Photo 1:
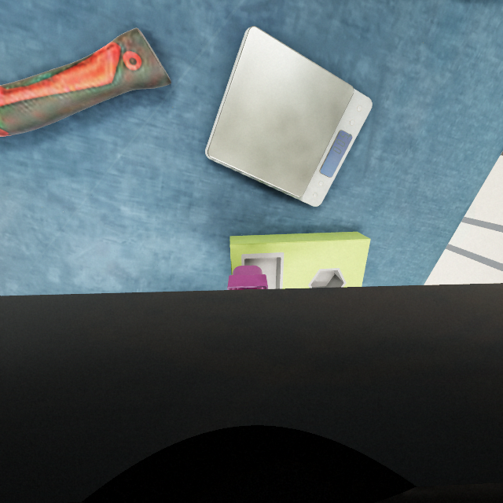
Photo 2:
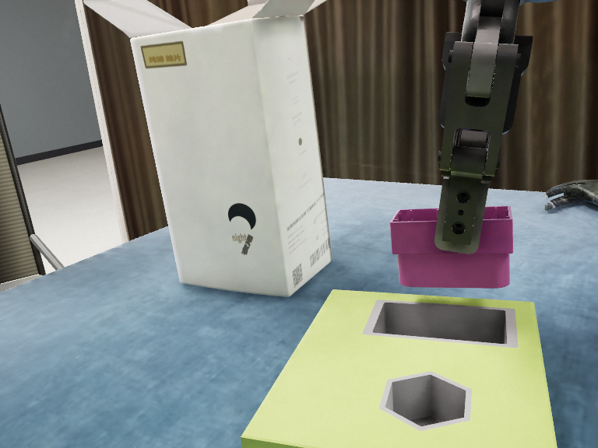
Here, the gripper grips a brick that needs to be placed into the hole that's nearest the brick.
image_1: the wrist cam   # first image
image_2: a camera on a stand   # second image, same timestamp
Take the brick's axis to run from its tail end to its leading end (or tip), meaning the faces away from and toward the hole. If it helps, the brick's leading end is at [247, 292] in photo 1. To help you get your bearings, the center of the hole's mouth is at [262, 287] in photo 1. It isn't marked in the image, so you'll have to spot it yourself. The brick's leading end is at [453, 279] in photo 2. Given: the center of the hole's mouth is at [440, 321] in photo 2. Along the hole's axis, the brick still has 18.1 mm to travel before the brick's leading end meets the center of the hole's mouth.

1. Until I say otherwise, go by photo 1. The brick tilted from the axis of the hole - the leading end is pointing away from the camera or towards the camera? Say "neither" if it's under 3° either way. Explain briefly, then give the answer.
Leading end at [247, 292]
10 mm back along its center line: [248, 298]
If it were straight, that would be at [248, 298]
The difference has a component of 0.3 px away from the camera
At about 0.92 px/mm, that's 0.3 / 0.92 = 0.3 mm
Its tail end leans asin(0.3 / 10) = 2° that way, so its leading end points towards the camera
Answer: neither
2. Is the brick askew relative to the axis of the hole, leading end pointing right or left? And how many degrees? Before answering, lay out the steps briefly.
Leading end at [247, 292]
10 mm back along its center line: [248, 298]
If it were straight, that would be at [248, 298]
The difference has a component of 0.8 px left
At about 1.08 px/mm, that's 0.8 / 1.08 = 0.7 mm
Its tail end leans asin(0.7 / 10) = 4° that way, so its leading end points right
Answer: Right, 4°
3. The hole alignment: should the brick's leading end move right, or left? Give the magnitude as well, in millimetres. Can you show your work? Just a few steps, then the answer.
Leading end at [247, 292], hole at [262, 287]
Gap along the axis ≈ 18.1 mm
Pushed straight in, it lands at [246, 283]
Its miss has a component of 14.7 px left
Scale that way ≈ 0.95 px/mm
Offset = 14.7 / 0.95 = 15.5 mm
Answer: Right, 15.5 mm
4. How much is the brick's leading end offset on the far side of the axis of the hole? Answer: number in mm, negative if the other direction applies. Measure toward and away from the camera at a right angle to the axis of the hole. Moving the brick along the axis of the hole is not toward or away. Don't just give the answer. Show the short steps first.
Photo 1: leading end at [247, 292], hole at [262, 287]
Photo 2: leading end at [453, 279], hole at [440, 321]
Let g be the gap along the axis, d the offset away from photo 1's camera, and s the offset to the right in photo 1
s ≈ -15.5 mm
In photo 1 it looks 0.9 mm out along the axis: 0.52 g + 0.85 d + 0.05 s = 0.9
In photo 2 it looks 23.6 mm out along the axis: 0.88 g - 0.04 d - 0.47 s = 23.6
Solving: g = 18.1 mm, d = -9.1 mm
Answer: -9.1
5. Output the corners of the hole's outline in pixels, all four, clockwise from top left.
[244, 258], [281, 257], [278, 313], [245, 315]
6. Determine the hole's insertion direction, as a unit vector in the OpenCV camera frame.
[-0.09, -0.36, 0.93]
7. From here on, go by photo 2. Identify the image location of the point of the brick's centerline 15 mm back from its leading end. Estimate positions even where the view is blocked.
[452, 253]
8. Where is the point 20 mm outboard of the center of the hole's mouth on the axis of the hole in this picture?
[439, 288]
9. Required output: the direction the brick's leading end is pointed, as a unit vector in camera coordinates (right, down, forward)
[0.11, 0.97, 0.23]
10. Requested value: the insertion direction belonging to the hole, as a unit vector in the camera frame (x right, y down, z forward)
[0.08, 0.95, 0.30]
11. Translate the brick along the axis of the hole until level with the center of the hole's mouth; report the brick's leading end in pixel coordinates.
[453, 308]
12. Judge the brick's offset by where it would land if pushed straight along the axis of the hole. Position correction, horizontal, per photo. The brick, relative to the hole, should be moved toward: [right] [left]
Left
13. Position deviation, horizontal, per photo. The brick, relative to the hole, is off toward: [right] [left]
Right
